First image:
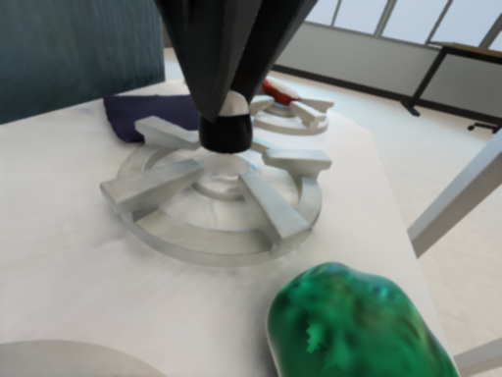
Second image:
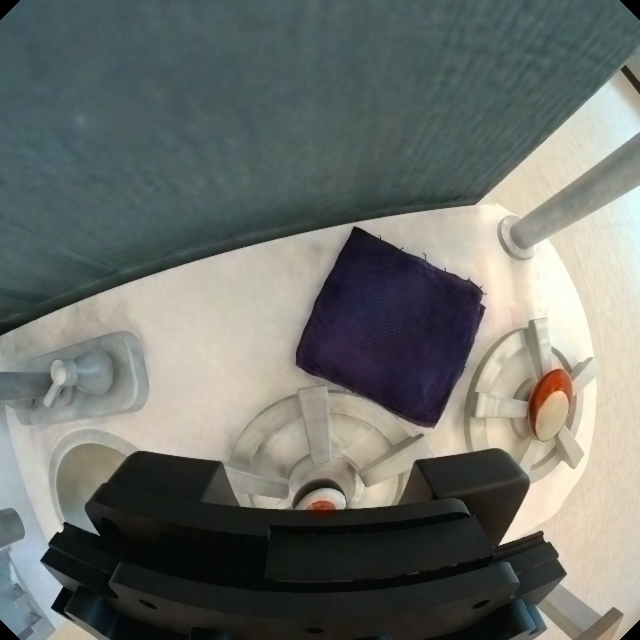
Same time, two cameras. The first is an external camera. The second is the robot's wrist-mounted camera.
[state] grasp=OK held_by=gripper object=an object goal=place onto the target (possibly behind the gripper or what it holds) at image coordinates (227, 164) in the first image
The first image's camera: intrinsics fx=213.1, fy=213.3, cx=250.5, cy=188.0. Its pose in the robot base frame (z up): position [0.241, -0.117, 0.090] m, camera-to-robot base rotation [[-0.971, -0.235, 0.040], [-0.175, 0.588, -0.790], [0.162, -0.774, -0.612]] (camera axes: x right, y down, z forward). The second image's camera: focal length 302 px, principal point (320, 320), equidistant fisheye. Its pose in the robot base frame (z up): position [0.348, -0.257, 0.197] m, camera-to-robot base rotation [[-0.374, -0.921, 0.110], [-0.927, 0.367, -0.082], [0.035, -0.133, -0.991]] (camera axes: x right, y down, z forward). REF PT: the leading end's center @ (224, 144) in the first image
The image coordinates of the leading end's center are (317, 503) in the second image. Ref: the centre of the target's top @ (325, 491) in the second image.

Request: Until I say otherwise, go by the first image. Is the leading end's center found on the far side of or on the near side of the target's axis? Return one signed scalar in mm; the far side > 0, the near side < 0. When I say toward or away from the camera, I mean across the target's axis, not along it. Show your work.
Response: The first image: leading end at (224, 144), target at (227, 164)
The second image: leading end at (317, 503), target at (325, 491)
Let g be the gap along the axis, d the offset away from the first image's camera, and s the offset to the right in the first image
s ≈ -3.3 mm
In the first image it looks 11.7 mm out along the axis: 0.84 g + 0.54 d + 0.01 s = 11.7
In the second image it looks -5.8 mm across the axis (right is positive): 0.89 d + 0.46 s = -5.8
Solving: g = 17.1 mm, d = -4.8 mm
Answer: -4.8
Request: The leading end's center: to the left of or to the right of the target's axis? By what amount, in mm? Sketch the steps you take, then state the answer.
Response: Leading end at (224, 144), target at (227, 164)
Gap along the axis ≈ 17.0 mm
Pushed straight on, it lands at (222, 168)
Its miss has a component of 5.1 px left
Scale that way ≈ 1.55 px/mm
Offset = 5.1 / 1.55 = 3.3 mm
Answer: Left, 3.3 mm
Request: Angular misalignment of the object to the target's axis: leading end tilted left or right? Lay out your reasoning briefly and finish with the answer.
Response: Leading end at (224, 144)
20 mm back along its center line: (224, 108)
If it were straight, that would be at (227, 110)
The difference has a component of 3.9 px left
At about 1.88 px/mm, that's 3.9 / 1.88 = 2.1 mm
Its tail end leans asin(2.1 / 20) = 6° that way, so its leading end points right
Answer: Right
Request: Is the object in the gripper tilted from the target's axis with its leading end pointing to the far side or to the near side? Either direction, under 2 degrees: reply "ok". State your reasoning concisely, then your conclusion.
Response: Leading end at (224, 144)
20 mm back along its center line: (224, 108)
If it were straight, that would be at (227, 110)
The difference has a component of 1.9 px to the far side
At about 0.63 px/mm, that's 1.9 / 0.63 = 3.0 mm
Its tail end leans asin(3.0 / 20) = 9° that way, so its leading end points to the near side
Answer: Near side
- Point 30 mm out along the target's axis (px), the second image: (328, 513)
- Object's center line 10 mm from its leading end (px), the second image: (319, 508)
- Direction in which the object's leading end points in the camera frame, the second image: [-0.10, 0.30, 0.95]
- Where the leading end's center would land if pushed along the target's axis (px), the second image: (316, 491)
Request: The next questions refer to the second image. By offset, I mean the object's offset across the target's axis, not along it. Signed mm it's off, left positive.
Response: 5.8 mm
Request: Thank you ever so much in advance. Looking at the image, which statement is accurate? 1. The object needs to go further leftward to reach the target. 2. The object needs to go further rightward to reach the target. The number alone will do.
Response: 2
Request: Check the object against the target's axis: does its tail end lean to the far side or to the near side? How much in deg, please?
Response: Near side, 9 degrees
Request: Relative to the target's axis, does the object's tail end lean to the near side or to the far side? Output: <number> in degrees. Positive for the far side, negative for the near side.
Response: -9
